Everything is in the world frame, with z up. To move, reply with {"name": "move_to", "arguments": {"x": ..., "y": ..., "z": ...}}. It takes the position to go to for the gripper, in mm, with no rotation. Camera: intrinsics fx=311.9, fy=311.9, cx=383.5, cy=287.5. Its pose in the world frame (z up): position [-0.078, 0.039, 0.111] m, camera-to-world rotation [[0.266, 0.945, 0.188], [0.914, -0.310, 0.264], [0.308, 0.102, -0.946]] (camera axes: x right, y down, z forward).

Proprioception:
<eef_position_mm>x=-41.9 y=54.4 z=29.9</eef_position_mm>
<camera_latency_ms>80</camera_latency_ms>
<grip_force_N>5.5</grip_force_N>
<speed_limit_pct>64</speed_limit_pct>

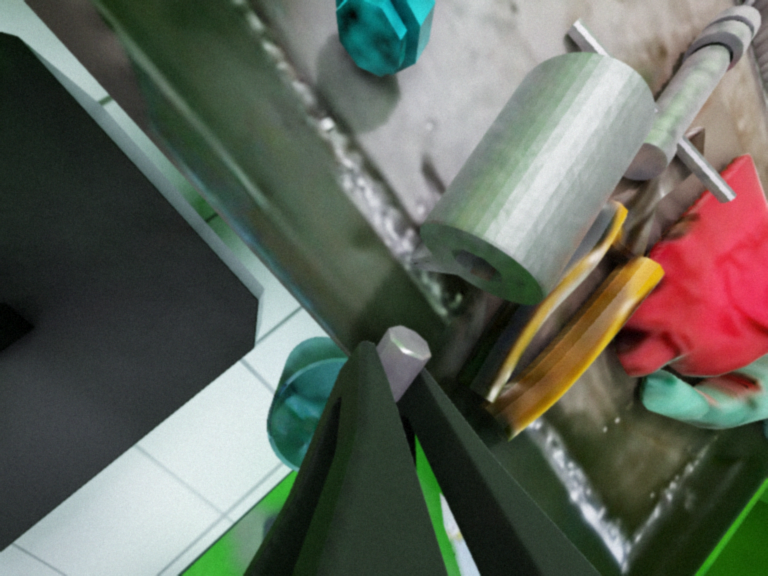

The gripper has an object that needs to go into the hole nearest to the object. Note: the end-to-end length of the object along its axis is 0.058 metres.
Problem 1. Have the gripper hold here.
{"name": "move_to", "arguments": {"x": -41.9, "y": 54.4, "z": 29.9}}

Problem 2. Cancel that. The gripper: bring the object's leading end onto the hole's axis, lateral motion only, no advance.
{"name": "move_to", "arguments": {"x": -39.4, "y": 56.3, "z": 30.9}}
